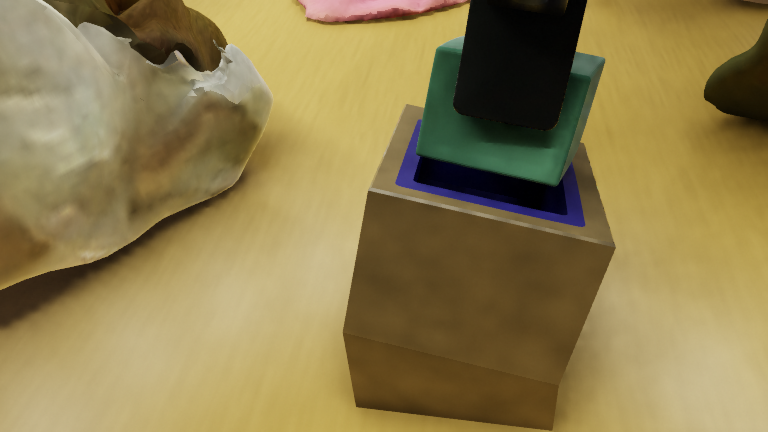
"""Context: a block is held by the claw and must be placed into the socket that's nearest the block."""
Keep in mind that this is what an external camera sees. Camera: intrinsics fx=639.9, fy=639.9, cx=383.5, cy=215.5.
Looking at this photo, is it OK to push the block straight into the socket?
Not yet. Tilt the block's rear end 3° right and 4° closer to the camera, pivoting on its leading end. Roll it 14° counterclockwise, as seen from its rear end. Move the block 1.2 mm left and 1.3 mm closer to the camera. Then slide it straight in.

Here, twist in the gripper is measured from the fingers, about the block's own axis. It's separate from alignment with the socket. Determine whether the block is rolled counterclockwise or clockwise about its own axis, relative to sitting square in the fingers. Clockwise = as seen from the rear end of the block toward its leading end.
clockwise

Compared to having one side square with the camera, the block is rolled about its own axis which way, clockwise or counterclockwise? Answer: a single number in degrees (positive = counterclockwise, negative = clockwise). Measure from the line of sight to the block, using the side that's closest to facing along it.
-9
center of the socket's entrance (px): (492, 166)
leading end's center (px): (500, 154)
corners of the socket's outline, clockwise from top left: (429, 124), (557, 153), (570, 217), (412, 181)
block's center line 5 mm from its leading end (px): (504, 135)
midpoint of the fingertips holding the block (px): (508, 104)
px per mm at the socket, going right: 4.1
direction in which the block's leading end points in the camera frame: [-0.14, 0.90, 0.42]
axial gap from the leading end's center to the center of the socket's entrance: 3.0 mm
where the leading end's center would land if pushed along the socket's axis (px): (497, 165)
